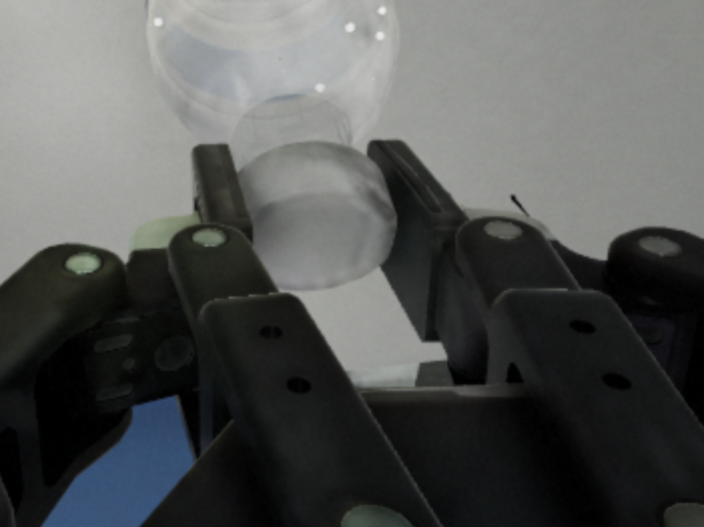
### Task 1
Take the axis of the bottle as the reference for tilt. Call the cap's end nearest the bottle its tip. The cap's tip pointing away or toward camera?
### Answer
toward
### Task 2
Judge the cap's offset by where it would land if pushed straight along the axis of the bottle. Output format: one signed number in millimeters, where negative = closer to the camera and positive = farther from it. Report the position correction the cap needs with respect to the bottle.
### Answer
2.0
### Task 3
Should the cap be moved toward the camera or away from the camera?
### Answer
away from the camera
